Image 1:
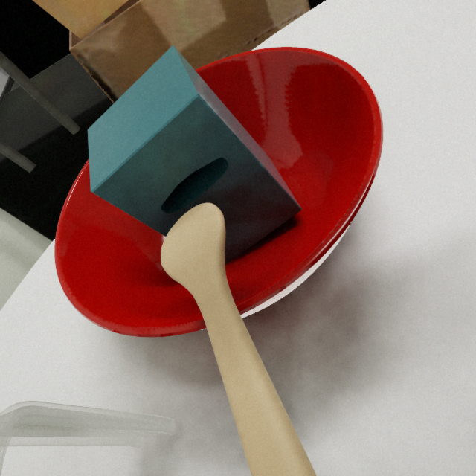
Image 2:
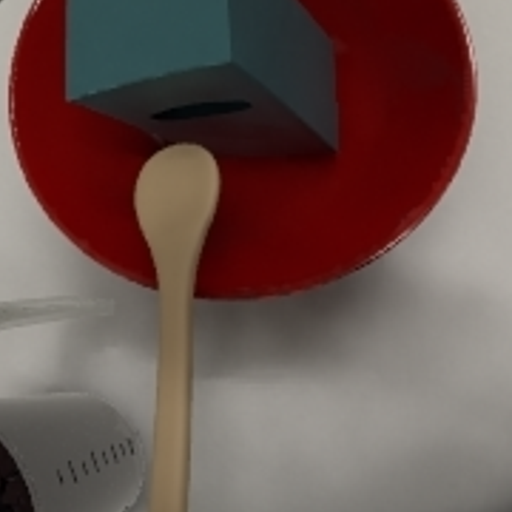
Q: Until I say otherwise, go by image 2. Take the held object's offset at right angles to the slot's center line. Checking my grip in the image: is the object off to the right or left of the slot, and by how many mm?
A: Left, 7.4 mm

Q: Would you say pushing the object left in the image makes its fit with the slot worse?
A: Yes

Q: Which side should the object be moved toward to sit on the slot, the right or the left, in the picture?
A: right

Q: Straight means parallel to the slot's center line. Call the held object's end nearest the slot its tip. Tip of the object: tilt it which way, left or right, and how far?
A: 2° to the right

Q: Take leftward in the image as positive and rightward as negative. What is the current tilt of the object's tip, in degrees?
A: 2°

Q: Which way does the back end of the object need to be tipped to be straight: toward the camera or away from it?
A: The back end needs to be tipped away from the camera.

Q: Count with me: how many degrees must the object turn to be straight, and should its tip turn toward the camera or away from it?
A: 13 degrees, toward the camera.

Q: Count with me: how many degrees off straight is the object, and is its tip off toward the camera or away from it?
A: 13 degrees, away from the camera.

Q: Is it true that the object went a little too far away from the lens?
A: Yes
